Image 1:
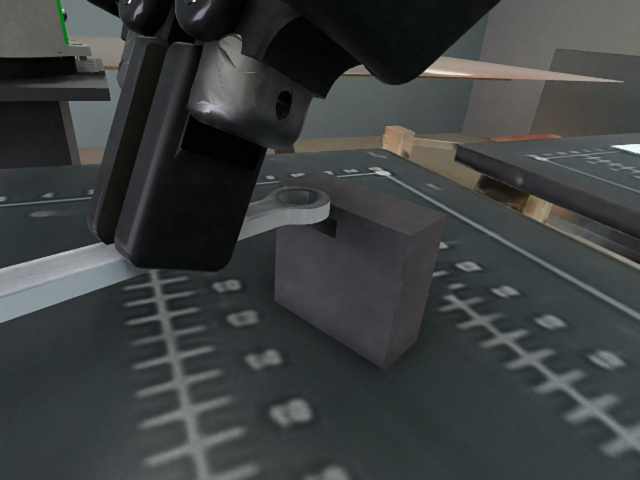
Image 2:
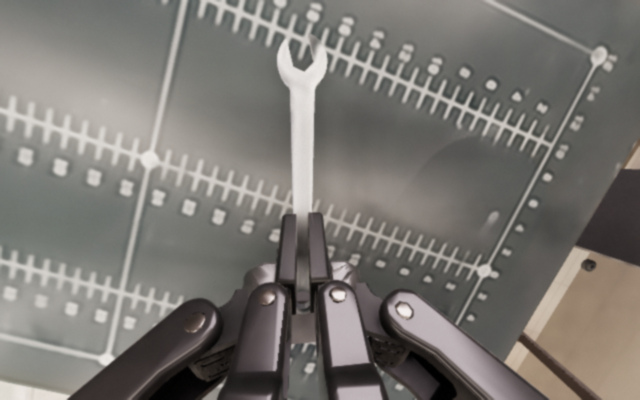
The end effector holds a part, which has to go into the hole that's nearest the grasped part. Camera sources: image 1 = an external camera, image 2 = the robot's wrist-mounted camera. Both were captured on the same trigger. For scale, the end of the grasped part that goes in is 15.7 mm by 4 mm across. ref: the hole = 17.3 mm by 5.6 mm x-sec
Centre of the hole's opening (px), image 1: (313, 219)
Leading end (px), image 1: (321, 198)
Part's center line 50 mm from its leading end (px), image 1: (138, 253)
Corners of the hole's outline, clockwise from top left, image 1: (292, 201), (337, 220), (335, 238), (291, 218)
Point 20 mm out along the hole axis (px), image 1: (260, 241)
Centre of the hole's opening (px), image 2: (309, 303)
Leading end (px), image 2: (302, 311)
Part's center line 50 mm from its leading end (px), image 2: (302, 221)
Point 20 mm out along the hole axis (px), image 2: (307, 271)
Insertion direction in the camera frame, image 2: [0.05, 0.98, 0.20]
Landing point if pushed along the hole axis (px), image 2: (302, 314)
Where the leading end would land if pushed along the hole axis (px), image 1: (325, 196)

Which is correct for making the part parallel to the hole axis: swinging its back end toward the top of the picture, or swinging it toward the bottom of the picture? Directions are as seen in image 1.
Down

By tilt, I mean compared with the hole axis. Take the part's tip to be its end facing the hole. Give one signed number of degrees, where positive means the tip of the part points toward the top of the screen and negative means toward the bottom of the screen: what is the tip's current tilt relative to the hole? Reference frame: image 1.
-2

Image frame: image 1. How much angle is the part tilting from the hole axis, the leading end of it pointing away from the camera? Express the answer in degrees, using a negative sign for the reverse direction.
-3

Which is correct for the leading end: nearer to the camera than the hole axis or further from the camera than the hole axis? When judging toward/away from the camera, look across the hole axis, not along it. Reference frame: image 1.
Nearer

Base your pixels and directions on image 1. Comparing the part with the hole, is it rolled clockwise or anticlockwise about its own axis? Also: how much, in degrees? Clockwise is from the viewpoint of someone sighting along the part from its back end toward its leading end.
Anticlockwise, 1°

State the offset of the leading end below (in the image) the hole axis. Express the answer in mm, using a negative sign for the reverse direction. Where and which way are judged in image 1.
-4.9

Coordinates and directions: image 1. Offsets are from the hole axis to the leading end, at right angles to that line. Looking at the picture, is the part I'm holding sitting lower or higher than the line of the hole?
higher

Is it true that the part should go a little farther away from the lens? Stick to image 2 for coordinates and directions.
Yes

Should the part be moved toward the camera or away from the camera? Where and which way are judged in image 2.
away from the camera
